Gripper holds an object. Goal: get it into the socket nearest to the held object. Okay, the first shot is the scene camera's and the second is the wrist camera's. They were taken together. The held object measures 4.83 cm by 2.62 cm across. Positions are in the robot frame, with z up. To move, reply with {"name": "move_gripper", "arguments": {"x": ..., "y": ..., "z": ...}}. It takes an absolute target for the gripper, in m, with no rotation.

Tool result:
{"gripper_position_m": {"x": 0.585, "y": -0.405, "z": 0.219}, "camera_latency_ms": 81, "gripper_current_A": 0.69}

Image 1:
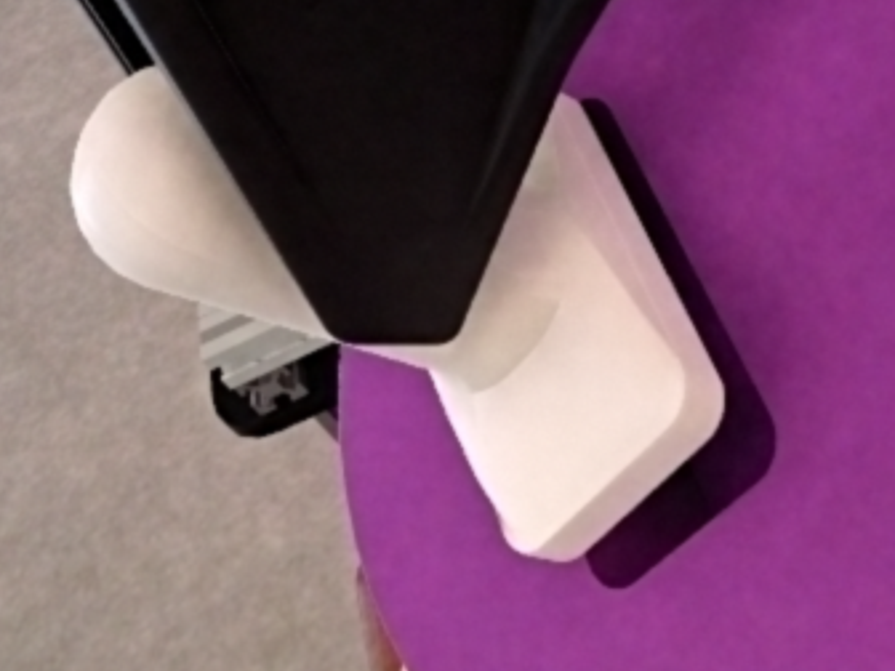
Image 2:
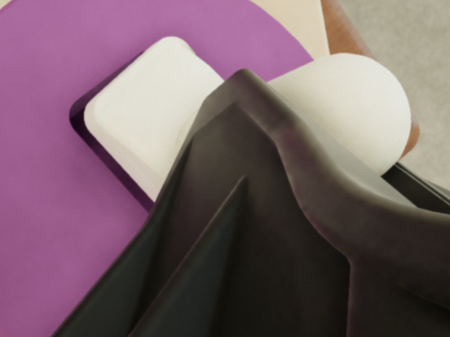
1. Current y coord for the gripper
-0.405 m
